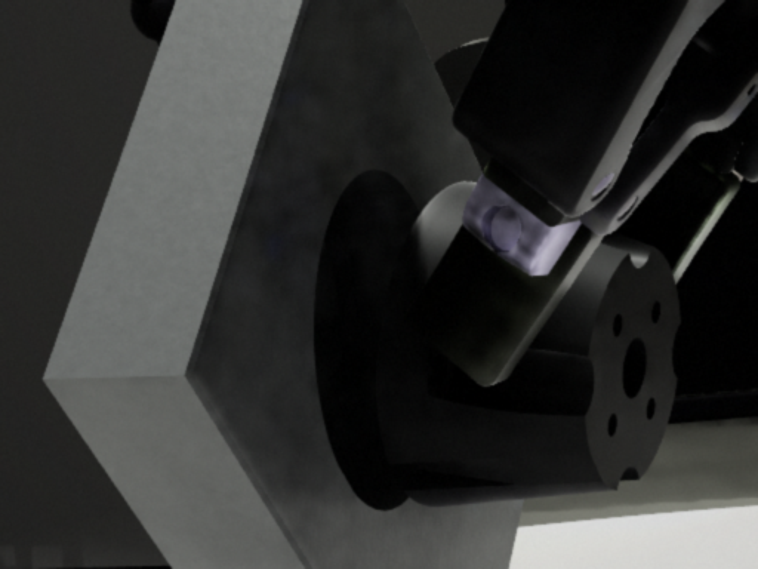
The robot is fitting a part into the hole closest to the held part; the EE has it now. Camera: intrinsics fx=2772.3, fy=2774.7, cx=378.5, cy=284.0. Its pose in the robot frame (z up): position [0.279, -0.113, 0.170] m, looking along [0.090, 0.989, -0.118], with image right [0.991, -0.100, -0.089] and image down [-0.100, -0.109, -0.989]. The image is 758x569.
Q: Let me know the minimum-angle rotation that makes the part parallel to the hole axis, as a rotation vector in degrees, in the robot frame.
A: [-4, -7, 6]

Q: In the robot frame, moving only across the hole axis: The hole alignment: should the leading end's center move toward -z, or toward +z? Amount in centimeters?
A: +z, 0.30 cm

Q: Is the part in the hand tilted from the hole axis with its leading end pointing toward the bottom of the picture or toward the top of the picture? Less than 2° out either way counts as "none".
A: Up

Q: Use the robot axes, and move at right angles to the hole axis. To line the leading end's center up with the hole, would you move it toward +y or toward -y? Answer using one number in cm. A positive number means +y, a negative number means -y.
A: -1.00

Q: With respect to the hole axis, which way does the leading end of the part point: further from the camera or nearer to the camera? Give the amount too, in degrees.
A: Further, 5°

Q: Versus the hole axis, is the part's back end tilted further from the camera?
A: No

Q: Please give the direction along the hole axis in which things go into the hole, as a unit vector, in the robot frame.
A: [-0.88, 0.47, 0.00]

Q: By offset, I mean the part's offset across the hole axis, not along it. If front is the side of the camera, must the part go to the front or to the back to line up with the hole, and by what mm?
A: To the front, 11.7 mm.

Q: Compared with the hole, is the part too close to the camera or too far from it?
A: Too far

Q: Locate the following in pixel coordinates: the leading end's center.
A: (452, 344)

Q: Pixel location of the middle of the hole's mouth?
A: (383, 339)

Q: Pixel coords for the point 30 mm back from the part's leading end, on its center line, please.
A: (595, 362)

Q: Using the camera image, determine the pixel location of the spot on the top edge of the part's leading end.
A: (468, 181)

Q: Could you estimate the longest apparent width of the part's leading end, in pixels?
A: 326 px

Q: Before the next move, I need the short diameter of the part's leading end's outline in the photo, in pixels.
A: 140 px

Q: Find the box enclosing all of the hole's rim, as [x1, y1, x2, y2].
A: [313, 170, 445, 510]

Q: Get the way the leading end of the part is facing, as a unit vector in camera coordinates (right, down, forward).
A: [-0.88, -0.11, 0.46]

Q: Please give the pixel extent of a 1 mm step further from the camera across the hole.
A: 2.0

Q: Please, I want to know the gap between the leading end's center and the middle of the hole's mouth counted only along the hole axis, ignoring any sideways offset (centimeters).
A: 0.96 cm

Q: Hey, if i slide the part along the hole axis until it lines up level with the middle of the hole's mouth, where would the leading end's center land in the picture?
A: (406, 345)

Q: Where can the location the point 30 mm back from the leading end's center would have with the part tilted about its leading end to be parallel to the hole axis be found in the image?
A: (601, 339)
